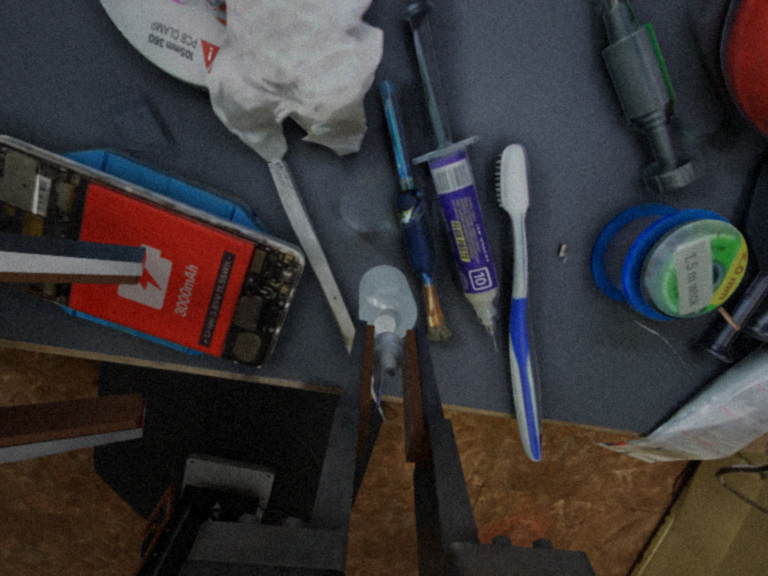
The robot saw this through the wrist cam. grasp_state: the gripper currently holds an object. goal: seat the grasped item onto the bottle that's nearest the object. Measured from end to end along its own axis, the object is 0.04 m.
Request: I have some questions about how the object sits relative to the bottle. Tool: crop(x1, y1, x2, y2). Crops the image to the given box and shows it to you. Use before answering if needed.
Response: crop(330, 280, 460, 410)
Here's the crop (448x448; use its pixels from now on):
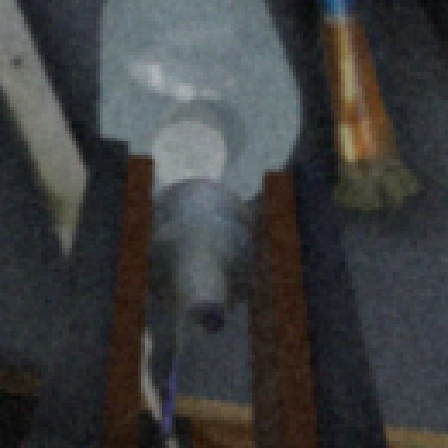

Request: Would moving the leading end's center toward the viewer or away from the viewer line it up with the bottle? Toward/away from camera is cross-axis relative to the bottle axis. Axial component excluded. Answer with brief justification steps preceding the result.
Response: Leading end at (196, 228), bottle at (188, 156)
Gap along the axis ≈ 13.1 mm
Pushed straight on, it lands at (191, 179)
Its miss has a component of 23.7 px away from the viewer
Scale that way ≈ 7.24 px/mm
Offset = 23.7 / 7.24 = 3.3 mm
=> toward

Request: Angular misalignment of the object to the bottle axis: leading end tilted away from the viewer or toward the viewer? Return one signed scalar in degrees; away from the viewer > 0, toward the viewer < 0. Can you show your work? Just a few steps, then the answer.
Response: If it were straight, the object would be seen about 28° from end-on
It's seen about 27° from end-on
Its back end leans 28 - 27 = 1° toward the viewer, so its leading end points away from the viewer
=> +1

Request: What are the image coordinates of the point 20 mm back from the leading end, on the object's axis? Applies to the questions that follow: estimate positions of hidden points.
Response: (204, 319)

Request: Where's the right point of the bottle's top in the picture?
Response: (226, 152)

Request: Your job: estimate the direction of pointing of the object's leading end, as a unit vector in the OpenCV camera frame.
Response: [-0.03, -0.31, 0.95]
